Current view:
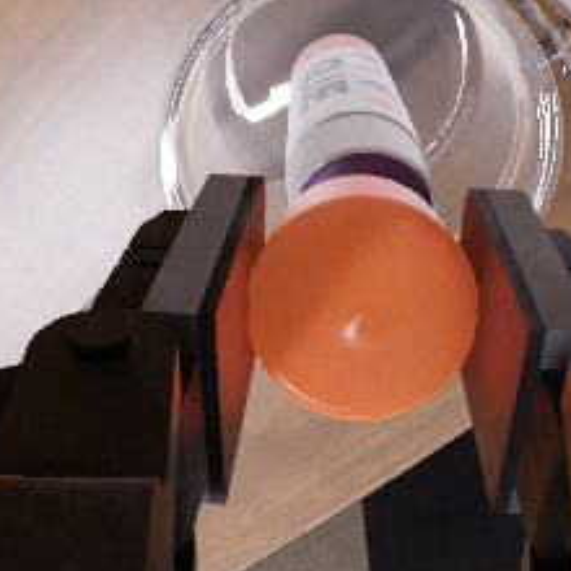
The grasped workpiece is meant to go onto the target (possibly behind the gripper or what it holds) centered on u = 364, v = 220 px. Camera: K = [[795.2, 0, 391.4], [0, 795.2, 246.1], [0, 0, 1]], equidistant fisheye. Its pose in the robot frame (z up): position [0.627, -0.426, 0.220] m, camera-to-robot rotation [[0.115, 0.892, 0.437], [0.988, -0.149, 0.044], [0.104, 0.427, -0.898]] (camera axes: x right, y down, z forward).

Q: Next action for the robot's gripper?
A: Swing the grasped workpiece's tail end 16° farther from the camera, pivoting on its leading end. Move the grasped workpiece 2.1 mm right. Then slide it straight on.

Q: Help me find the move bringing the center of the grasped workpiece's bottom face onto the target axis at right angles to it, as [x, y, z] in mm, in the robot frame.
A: [-0.2, 2.1, 0.0]

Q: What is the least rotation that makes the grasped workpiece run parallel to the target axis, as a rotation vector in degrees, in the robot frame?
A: [-1, 16, 0]

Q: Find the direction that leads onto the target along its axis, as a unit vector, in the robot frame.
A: [0.00, 0.00, -1.00]

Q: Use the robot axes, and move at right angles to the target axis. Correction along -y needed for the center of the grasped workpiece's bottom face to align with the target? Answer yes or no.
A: no

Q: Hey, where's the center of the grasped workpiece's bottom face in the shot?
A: (359, 269)

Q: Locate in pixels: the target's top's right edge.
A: (441, 207)

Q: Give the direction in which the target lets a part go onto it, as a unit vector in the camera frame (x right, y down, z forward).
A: [-0.10, -0.43, 0.90]

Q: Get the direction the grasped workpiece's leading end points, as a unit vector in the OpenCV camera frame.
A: [-0.06, -0.17, 0.98]

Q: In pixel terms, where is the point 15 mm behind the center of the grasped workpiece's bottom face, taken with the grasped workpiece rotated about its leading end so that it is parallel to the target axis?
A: (367, 323)

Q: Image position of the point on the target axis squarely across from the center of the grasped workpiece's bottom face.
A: (373, 266)

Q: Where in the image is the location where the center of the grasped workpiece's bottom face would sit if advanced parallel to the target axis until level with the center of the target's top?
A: (352, 223)

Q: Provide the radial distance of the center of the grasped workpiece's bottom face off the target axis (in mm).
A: 2.1
